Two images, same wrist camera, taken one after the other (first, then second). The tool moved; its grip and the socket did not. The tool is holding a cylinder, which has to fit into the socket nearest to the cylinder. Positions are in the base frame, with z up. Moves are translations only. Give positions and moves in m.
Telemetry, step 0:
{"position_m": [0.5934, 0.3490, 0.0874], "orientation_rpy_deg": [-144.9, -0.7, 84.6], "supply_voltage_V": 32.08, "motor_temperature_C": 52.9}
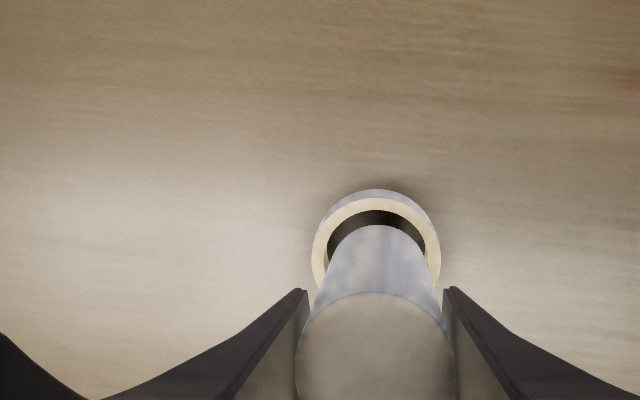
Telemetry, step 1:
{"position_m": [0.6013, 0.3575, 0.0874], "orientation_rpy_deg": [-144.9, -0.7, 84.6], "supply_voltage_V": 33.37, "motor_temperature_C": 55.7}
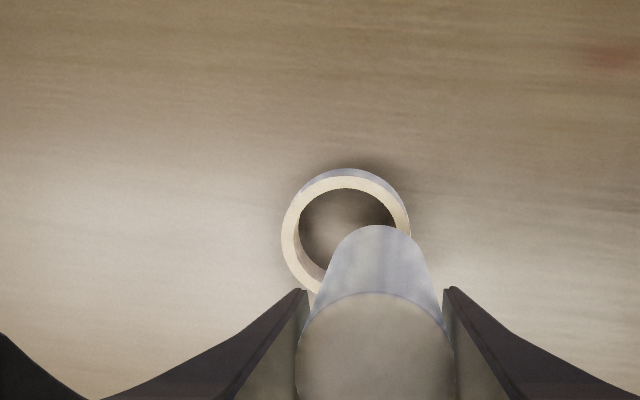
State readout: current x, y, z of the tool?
[0.6013, 0.3575, 0.0874]
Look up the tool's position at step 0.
[0.5934, 0.3490, 0.0874]
